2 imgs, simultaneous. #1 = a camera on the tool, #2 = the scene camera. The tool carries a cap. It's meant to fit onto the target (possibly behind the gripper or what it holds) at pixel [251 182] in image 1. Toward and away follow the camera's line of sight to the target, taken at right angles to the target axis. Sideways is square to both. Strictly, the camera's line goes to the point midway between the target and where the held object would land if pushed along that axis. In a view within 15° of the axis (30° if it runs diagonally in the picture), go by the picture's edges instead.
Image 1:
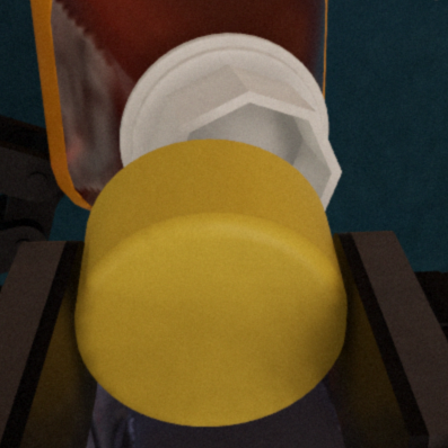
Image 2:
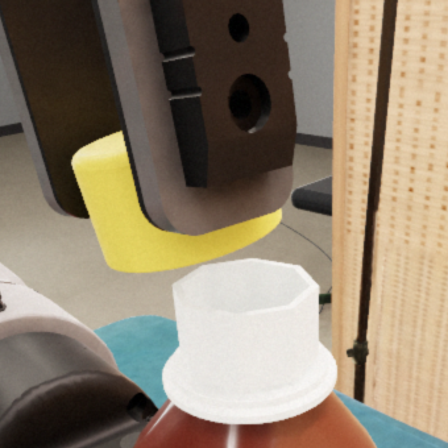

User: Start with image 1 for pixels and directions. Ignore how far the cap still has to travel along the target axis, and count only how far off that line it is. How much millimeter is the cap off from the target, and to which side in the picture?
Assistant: 8.8 mm to the left
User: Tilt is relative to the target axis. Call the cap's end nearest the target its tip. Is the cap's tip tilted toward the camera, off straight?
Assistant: Yes.
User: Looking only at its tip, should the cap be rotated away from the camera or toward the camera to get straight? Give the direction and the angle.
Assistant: Away from the camera, 4°
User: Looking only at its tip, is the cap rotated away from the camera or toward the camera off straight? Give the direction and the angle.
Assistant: Toward the camera, 4°
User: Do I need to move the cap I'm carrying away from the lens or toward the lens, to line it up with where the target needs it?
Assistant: I need to move it toward the lens.
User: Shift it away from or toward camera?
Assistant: Toward
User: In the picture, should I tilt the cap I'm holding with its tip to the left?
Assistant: Yes
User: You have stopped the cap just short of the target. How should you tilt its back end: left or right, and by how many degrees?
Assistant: Right, 11°
